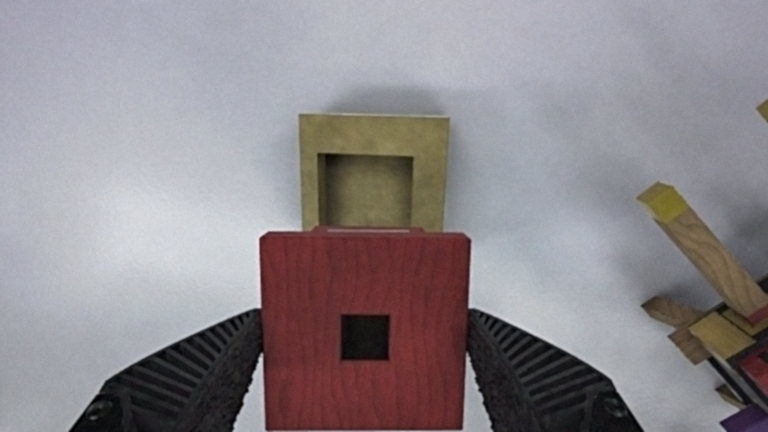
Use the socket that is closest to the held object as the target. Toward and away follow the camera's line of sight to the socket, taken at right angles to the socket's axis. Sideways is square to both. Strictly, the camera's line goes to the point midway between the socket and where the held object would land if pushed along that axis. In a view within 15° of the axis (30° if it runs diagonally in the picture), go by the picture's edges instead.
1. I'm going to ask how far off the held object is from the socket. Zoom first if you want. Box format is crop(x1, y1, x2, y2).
crop(170, 22, 580, 432)
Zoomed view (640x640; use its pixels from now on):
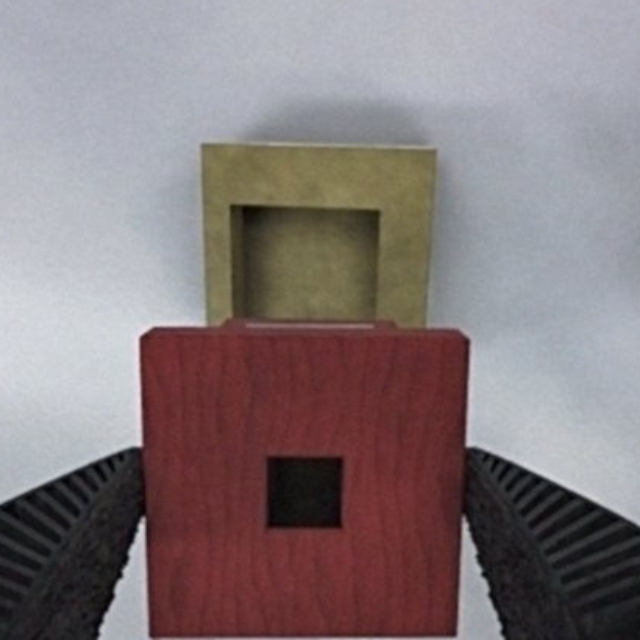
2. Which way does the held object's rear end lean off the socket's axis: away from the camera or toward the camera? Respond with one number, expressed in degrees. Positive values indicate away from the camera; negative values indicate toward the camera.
-10
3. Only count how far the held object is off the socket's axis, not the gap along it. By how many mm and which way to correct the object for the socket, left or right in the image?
21.8 mm left
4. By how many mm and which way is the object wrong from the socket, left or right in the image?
21.8 mm right
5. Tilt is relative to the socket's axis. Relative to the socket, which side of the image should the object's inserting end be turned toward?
Right
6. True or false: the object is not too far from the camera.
False
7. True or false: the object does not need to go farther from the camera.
True
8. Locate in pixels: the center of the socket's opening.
[303, 281]
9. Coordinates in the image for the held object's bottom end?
[309, 400]
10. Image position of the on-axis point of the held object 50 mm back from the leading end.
[306, 461]
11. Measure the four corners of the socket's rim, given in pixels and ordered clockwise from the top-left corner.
[229, 203], [380, 209], [374, 355], [232, 346]
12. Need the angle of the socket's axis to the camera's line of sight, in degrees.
16°
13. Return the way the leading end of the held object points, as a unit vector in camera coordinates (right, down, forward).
[-0.02, -0.14, 0.99]
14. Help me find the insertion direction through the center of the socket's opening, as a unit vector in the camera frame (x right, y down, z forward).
[0.12, -0.26, 0.96]
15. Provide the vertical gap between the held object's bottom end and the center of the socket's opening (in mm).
41.2 mm
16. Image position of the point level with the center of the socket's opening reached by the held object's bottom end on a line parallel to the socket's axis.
[326, 357]
